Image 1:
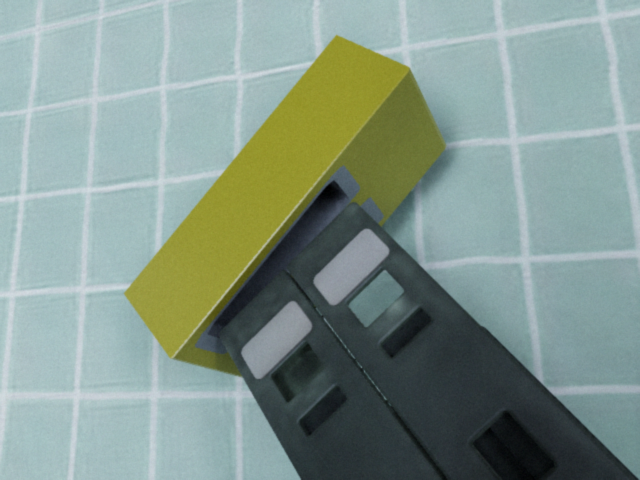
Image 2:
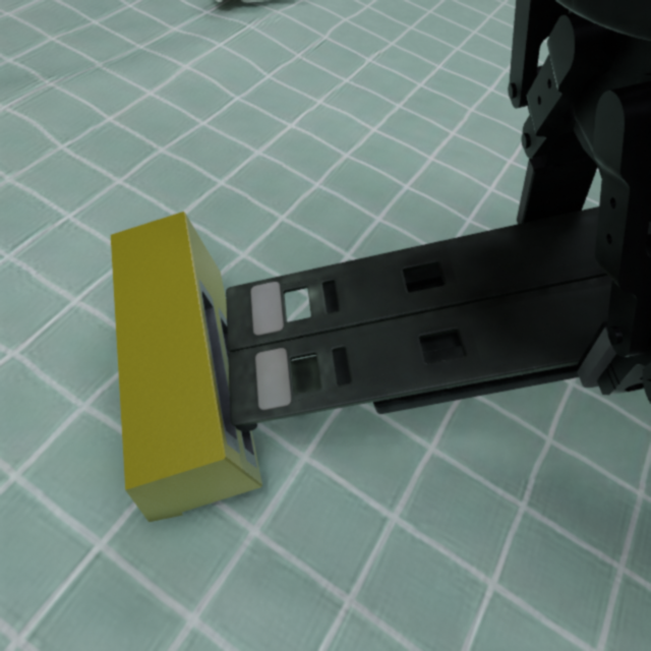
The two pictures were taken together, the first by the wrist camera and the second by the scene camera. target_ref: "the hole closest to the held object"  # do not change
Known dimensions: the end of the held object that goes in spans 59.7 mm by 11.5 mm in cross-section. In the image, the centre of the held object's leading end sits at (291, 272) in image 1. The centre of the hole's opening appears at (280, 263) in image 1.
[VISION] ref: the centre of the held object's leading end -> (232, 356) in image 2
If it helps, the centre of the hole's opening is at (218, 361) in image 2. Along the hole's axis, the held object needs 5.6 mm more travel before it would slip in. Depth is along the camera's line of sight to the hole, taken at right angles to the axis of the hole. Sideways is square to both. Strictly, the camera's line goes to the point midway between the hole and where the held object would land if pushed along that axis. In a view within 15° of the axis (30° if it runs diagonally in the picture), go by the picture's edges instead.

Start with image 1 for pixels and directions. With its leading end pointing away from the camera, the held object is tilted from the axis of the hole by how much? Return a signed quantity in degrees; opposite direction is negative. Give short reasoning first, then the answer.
If it were straight, the held object would be seen about 55° from end-on
It's seen about 54° from end-on
Its tail end leans 55 - 54 = 1° closer to the camera, so its leading end points farther from the camera
=> +1
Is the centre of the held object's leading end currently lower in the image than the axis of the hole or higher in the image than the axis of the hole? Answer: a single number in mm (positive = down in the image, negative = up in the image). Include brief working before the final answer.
Leading end at (291, 272), hole at (280, 263)
Gap along the axis ≈ 5.6 mm
Pushed straight in, it lands at (281, 262)
Its miss has a component of 1.1 px up in the image
Scale that way ≈ 3.12 px/mm
Offset = 1.1 / 3.12 = 0.4 mm
=> -0.4
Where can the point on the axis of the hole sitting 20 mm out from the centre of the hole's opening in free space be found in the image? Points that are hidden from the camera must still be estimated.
(319, 299)
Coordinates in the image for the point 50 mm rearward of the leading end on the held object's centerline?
(387, 397)
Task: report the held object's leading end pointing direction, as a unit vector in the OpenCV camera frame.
[-0.53, -0.61, 0.60]
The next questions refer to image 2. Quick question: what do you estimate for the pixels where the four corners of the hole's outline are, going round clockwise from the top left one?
(201, 289), (213, 306), (237, 440), (224, 429)
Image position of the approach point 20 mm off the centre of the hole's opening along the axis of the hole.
(267, 346)
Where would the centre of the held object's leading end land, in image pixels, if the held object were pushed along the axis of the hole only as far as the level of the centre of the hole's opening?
(218, 360)
